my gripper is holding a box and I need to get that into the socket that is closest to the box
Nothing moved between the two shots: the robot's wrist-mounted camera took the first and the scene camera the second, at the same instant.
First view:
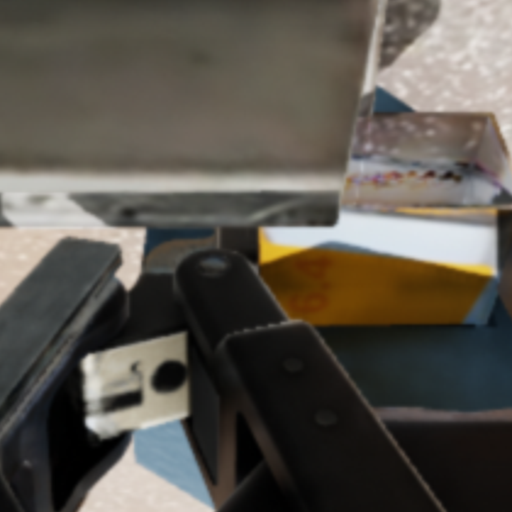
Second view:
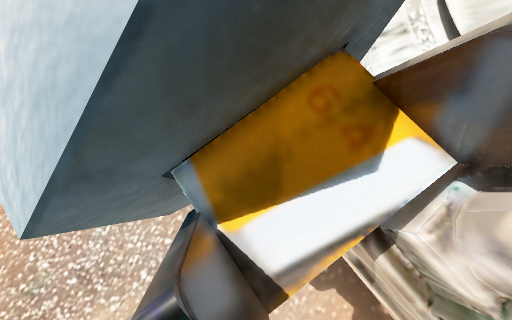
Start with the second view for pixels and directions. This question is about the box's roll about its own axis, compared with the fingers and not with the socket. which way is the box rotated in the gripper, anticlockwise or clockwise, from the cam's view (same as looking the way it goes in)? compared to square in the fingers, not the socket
anticlockwise

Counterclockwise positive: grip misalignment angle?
+2°

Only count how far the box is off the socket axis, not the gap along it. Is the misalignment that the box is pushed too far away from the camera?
No

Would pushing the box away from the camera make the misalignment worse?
No

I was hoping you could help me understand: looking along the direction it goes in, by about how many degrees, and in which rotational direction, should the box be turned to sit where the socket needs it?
2° clockwise

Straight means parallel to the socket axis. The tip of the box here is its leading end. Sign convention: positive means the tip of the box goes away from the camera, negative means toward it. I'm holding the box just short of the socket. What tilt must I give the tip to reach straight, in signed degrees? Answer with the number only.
-3

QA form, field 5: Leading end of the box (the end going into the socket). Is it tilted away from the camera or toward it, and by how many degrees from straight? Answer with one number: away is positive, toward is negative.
3°
